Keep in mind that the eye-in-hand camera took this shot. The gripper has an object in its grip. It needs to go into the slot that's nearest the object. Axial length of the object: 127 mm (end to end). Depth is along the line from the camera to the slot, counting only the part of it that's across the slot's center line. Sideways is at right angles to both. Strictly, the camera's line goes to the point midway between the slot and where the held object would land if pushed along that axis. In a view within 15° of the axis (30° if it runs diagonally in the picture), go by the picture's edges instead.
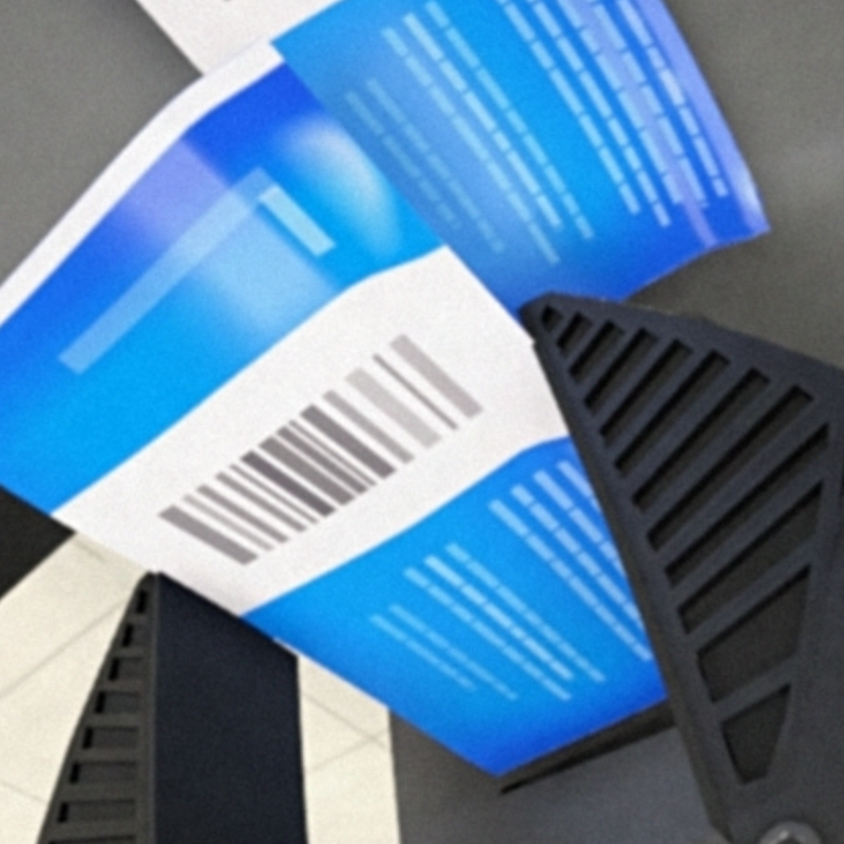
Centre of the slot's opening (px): (636, 731)
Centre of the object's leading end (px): (632, 714)
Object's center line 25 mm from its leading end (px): (565, 659)
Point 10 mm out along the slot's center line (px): (613, 708)
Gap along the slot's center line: 4.0 mm

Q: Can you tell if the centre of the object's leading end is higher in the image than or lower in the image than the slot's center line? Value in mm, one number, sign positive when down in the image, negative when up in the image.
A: -1.6

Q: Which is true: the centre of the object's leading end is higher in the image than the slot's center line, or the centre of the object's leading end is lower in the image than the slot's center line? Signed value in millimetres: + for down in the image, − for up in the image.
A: -1.6

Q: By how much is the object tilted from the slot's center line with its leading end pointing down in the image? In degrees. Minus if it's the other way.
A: -3

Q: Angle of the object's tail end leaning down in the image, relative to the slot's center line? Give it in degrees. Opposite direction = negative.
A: 3
